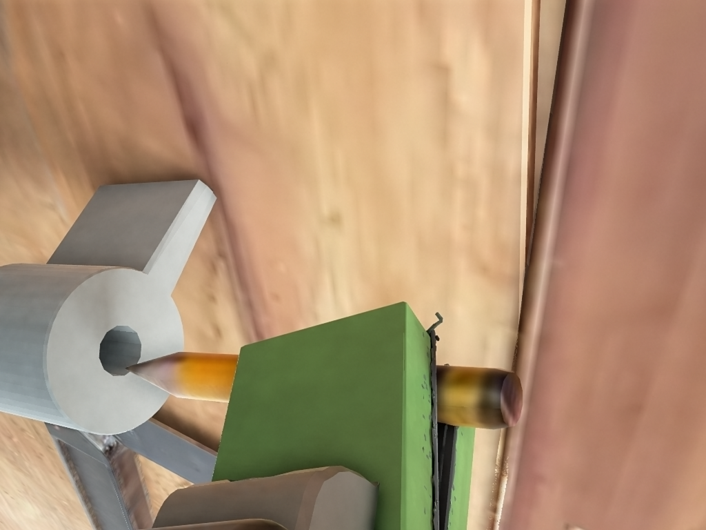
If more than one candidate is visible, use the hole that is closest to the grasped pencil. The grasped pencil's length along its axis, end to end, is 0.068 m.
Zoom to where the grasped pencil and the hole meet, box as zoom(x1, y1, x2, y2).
zoom(40, 270, 280, 510)
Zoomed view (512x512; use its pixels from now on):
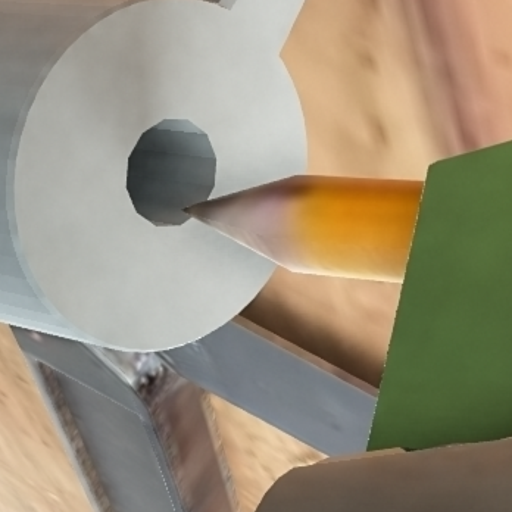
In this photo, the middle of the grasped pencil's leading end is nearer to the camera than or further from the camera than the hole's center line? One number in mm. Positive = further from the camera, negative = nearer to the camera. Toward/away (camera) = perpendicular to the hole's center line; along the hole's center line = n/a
-2
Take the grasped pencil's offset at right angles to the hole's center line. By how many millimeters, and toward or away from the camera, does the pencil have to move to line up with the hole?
2 mm away from the camera.
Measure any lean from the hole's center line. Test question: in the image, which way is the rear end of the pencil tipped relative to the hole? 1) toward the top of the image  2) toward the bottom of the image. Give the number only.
1
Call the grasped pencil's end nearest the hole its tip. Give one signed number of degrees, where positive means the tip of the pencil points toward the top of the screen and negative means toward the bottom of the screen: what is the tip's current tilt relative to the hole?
-3
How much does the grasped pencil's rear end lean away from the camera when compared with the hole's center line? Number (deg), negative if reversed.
2
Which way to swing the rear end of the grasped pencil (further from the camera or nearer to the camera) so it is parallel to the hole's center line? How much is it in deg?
nearer, 2°
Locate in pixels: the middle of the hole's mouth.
(172, 172)
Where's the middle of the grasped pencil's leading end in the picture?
(181, 210)
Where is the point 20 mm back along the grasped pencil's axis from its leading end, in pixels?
(369, 224)
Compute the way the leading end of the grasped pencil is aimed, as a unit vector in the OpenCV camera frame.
[-0.82, 0.02, 0.57]
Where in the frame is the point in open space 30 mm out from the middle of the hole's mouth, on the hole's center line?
(445, 209)
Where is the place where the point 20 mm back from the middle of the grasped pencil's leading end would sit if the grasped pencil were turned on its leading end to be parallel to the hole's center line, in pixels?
(361, 238)
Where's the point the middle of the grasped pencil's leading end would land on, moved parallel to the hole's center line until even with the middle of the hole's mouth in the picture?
(146, 204)
